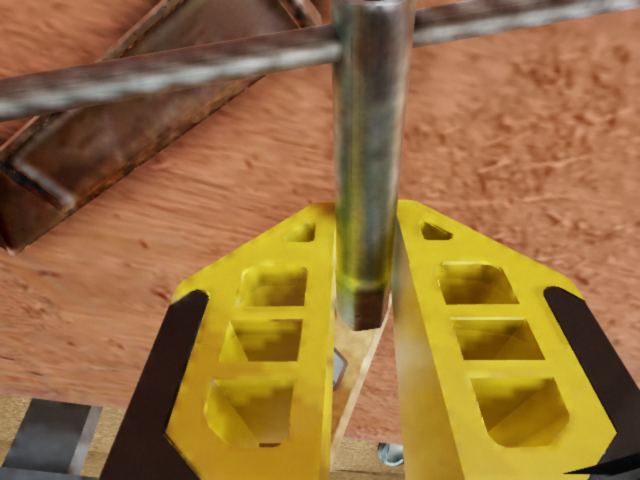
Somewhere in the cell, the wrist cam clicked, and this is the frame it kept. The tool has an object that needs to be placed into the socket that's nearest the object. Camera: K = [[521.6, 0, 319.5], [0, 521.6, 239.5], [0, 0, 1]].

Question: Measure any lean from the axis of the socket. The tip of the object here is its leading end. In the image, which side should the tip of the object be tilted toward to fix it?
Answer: Left

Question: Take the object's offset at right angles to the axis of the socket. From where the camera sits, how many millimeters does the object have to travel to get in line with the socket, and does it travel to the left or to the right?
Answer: 10.6 mm, to the left

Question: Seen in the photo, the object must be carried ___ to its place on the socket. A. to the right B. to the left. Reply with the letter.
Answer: B

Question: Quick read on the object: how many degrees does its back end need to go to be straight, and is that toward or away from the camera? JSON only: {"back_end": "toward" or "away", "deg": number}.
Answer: {"back_end": "away", "deg": 1.9}

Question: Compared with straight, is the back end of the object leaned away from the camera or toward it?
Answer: Toward the camera

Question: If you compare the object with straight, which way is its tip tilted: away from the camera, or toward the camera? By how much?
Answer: Away from the camera, 1.9 degrees
